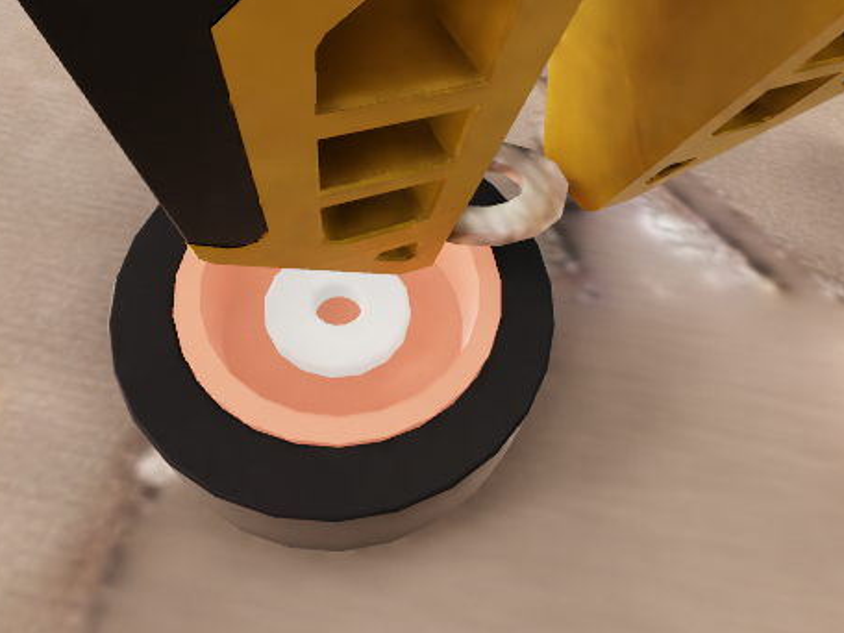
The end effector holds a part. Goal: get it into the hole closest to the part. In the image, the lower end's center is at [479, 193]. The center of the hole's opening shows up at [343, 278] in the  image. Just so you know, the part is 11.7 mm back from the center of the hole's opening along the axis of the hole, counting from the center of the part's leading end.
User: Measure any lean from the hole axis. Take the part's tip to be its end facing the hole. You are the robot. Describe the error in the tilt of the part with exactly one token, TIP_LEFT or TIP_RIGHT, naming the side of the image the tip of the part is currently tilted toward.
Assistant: TIP_RIGHT
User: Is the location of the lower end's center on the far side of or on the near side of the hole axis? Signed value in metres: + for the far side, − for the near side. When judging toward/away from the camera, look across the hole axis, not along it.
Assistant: 0.010
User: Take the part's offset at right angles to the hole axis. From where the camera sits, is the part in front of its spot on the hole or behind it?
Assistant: behind
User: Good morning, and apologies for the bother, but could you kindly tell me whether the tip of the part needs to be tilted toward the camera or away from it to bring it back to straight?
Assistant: Away
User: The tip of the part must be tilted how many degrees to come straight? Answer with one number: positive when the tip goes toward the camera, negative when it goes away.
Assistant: -13°
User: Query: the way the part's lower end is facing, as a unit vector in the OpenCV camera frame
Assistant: [0.00, 0.73, 0.68]
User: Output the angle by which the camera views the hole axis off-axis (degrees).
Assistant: 36°
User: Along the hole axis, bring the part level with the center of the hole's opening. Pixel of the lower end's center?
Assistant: [468, 242]
